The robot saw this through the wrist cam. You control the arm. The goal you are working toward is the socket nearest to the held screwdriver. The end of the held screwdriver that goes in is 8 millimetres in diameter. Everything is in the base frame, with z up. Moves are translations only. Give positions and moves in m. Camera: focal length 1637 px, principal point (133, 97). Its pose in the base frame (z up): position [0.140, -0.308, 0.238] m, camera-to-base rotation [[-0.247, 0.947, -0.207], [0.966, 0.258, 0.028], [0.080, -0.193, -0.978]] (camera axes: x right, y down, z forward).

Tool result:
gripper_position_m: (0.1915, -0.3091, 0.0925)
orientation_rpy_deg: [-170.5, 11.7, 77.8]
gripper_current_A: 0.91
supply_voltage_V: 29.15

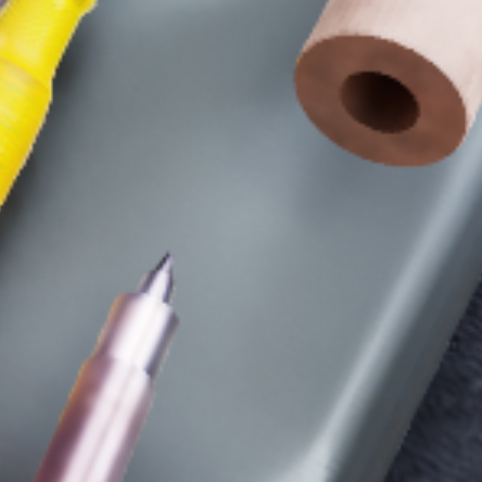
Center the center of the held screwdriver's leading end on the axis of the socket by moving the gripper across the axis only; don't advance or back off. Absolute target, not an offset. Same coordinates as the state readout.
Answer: (0.1913, -0.2965, 0.1000)
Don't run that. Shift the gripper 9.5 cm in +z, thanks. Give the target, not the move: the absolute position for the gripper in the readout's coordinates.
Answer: (0.1915, -0.3091, 0.1875)
